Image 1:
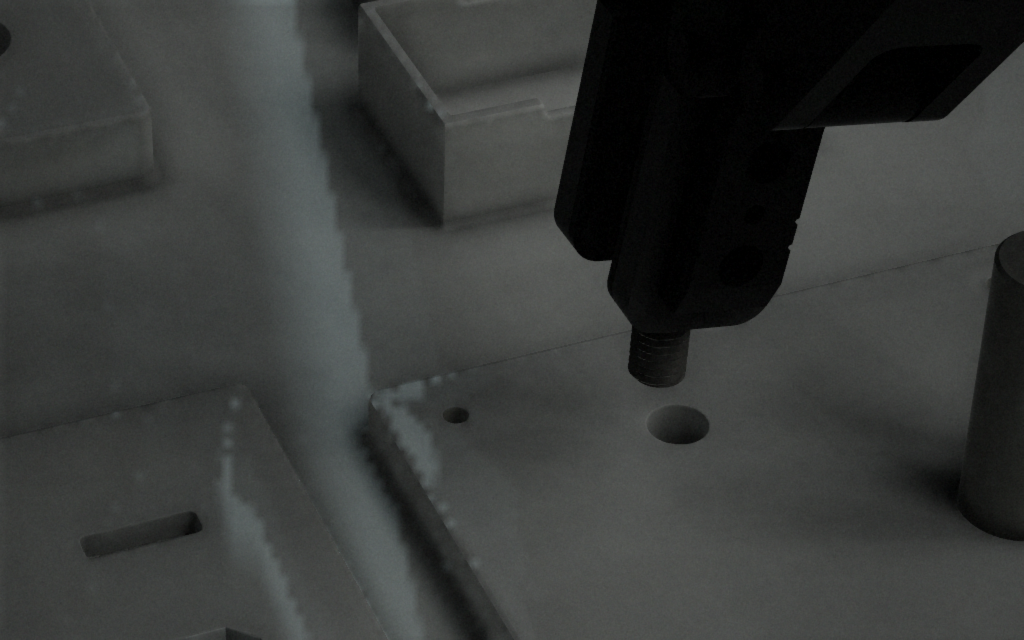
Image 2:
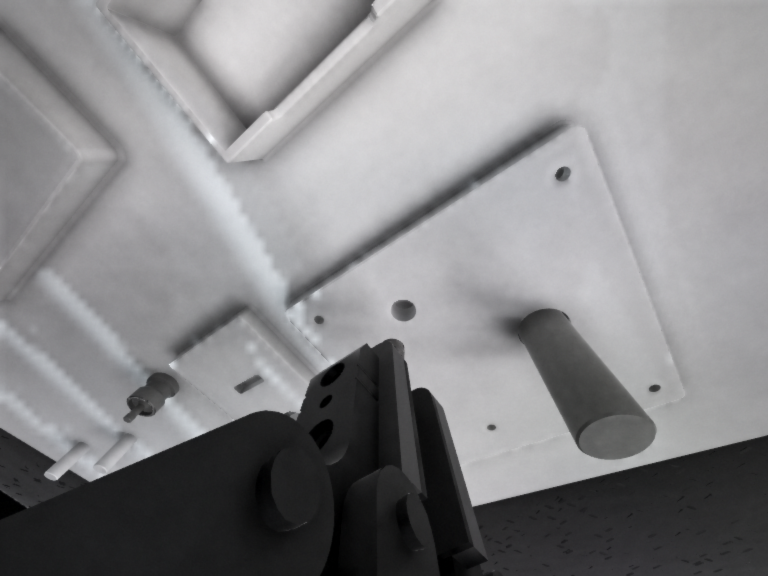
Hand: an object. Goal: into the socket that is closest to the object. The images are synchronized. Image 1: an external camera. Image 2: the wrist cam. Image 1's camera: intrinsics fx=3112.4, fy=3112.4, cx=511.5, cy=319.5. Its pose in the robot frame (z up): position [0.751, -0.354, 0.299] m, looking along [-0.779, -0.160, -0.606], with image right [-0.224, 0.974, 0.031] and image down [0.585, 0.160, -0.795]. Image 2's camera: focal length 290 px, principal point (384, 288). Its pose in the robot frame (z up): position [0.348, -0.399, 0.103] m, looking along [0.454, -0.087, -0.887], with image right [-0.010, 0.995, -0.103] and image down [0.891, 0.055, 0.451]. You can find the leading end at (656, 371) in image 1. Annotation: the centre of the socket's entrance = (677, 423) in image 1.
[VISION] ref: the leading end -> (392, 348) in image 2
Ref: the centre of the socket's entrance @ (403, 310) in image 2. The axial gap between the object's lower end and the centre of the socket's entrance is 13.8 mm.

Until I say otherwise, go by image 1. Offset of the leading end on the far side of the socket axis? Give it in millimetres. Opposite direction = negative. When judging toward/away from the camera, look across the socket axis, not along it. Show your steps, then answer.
Image 1: leading end at (656, 371), socket at (677, 423)
Image 2: leading end at (392, 348), socket at (403, 310)
Let g be the gap along the axis, d the offset away from image 1's camera, and s the offset to the right in image 1
s ≈ -3.6 mm
In image 1 it looks 7.1 mm out along the axis: 0.78 g + 0.63 d = 7.1
In image 2 it looks 12.6 mm out along the axis: 0.52 g - 0.84 d - 0.15 s = 12.6
Solving: g = 13.8 mm, d = -5.8 mm
So: -5.8

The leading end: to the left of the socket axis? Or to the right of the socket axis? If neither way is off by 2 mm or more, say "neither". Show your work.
Leading end at (656, 371), socket at (677, 423)
Gap along the axis ≈ 13.8 mm
Pushed straight in, it lands at (650, 447)
Its miss has a component of 25.0 px left
Scale that way ≈ 6.94 px/mm
Offset = 25.0 / 6.94 = 3.6 mm
So: Left
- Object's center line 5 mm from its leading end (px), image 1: (659, 343)
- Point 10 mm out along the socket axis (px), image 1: (682, 369)
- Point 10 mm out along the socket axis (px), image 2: (401, 326)
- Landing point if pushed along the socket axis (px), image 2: (395, 324)
